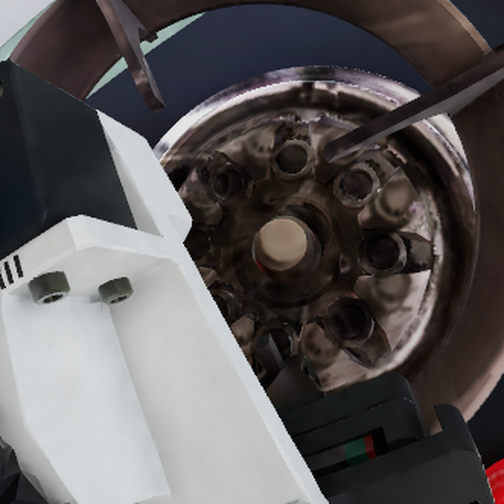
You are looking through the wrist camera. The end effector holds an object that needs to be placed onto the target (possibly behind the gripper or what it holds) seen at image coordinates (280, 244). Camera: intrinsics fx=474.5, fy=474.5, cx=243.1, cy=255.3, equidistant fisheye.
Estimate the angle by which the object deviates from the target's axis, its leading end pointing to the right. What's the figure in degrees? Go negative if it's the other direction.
-1

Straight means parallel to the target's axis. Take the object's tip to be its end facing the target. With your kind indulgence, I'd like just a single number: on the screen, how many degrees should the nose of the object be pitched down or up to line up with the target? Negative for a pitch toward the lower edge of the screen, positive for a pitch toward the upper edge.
-14°

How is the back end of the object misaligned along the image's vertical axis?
Tilted down

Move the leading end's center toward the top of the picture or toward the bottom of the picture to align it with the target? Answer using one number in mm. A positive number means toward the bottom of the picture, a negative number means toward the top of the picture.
+4.3
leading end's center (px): [241, 222]
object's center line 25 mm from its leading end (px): [223, 219]
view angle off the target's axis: 19 deg
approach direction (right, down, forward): [0.30, 0.21, 0.93]
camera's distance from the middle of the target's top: 23.1 cm
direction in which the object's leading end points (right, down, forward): [0.27, -0.03, 0.96]
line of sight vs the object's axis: 16 deg
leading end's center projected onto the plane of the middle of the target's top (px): [258, 237]
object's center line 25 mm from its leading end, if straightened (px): [221, 204]
